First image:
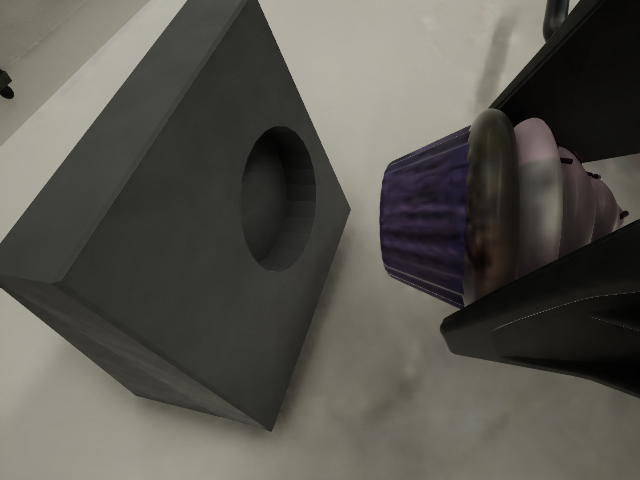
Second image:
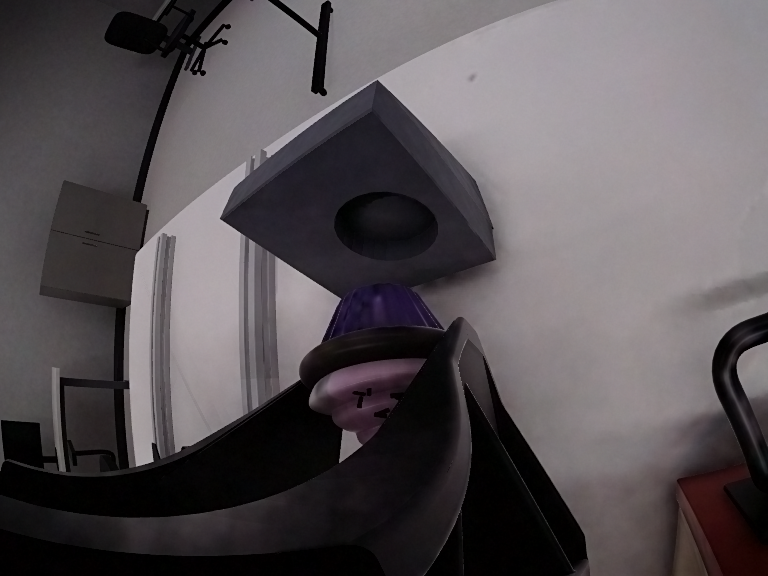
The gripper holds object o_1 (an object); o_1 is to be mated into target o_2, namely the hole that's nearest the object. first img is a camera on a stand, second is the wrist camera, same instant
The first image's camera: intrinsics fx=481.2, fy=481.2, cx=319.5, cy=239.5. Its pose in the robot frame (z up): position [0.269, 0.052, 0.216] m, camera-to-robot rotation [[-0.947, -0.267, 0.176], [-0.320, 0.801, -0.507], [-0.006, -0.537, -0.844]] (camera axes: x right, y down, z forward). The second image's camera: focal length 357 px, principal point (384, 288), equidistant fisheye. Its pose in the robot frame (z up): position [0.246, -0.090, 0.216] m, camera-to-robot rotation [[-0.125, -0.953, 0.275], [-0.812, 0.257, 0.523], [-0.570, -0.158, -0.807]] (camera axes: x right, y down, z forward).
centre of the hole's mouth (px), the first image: (283, 200)
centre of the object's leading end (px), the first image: (387, 219)
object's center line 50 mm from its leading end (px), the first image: (607, 219)
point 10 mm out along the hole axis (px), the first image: (314, 201)
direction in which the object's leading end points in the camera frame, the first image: [-0.96, -0.01, 0.29]
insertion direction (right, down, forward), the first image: [-0.89, -0.08, 0.44]
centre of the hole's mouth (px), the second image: (385, 229)
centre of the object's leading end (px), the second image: (378, 303)
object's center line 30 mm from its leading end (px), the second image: (388, 385)
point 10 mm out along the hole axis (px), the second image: (384, 249)
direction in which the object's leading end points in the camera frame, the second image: [-0.11, -0.84, 0.53]
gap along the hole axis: 31 mm
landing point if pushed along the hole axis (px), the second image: (384, 235)
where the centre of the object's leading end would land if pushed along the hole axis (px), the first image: (283, 213)
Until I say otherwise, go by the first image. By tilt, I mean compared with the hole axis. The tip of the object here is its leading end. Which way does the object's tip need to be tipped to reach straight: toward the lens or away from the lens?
Away from the lens, by 10°.
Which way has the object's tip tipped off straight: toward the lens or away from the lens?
Toward the lens, by 10°.
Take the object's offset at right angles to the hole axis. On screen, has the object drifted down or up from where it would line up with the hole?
Down
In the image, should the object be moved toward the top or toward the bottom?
Top
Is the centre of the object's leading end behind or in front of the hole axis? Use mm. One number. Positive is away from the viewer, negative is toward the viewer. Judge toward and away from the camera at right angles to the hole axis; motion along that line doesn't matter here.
1
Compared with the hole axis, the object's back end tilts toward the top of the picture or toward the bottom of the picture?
up
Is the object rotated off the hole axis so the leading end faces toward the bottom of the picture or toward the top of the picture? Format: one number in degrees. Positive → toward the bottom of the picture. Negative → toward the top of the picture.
3
